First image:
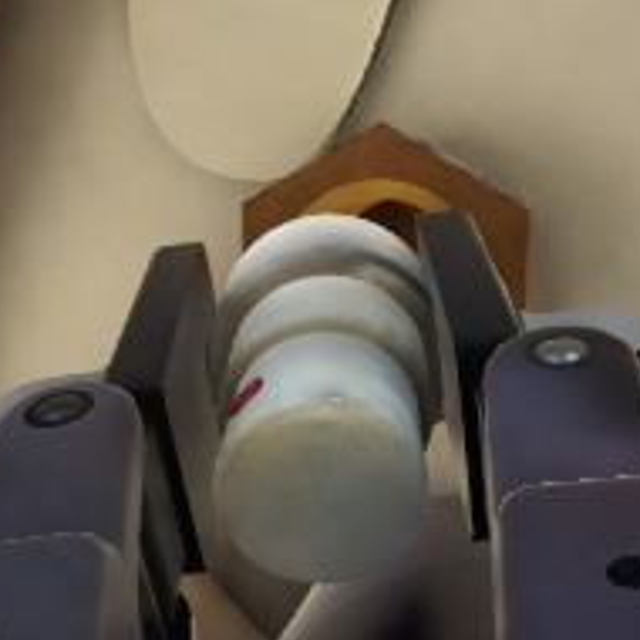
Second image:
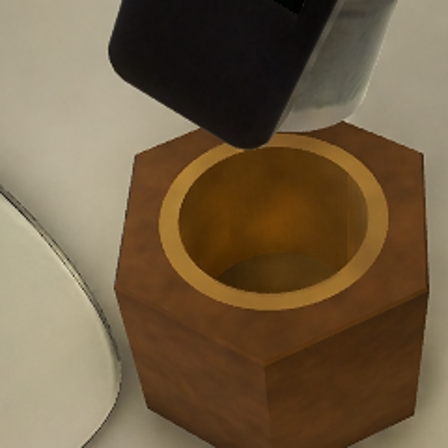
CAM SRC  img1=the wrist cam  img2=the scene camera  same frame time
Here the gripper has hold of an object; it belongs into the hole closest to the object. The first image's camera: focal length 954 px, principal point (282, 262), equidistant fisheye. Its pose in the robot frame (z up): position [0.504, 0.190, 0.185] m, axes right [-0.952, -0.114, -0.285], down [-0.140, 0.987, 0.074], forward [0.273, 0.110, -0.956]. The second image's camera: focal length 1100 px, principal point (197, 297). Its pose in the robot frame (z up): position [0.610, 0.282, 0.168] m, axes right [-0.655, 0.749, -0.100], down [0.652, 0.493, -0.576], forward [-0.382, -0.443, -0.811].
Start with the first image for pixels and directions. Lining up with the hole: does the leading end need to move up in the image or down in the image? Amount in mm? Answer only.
0 mm
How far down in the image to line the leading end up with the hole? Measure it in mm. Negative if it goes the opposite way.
0
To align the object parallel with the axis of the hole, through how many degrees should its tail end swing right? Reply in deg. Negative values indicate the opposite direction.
-14
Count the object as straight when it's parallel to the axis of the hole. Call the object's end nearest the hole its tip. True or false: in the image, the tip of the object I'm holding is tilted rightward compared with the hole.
False
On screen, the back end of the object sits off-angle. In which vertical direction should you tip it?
Up
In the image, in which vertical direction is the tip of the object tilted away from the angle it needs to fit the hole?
Up
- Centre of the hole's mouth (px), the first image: (378, 290)
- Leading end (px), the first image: (329, 320)
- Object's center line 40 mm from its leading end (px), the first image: (329, 465)
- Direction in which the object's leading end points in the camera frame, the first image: [0.05, -0.26, 0.97]
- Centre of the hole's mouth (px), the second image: (272, 216)
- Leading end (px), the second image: (263, 63)
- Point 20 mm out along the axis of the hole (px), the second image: (266, 124)
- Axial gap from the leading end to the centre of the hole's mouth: 32 mm
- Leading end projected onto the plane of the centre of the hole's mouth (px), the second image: (274, 218)
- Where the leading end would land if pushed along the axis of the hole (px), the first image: (377, 293)
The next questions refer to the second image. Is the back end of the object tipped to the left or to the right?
right
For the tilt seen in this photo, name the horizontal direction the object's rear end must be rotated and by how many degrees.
Left, 16°
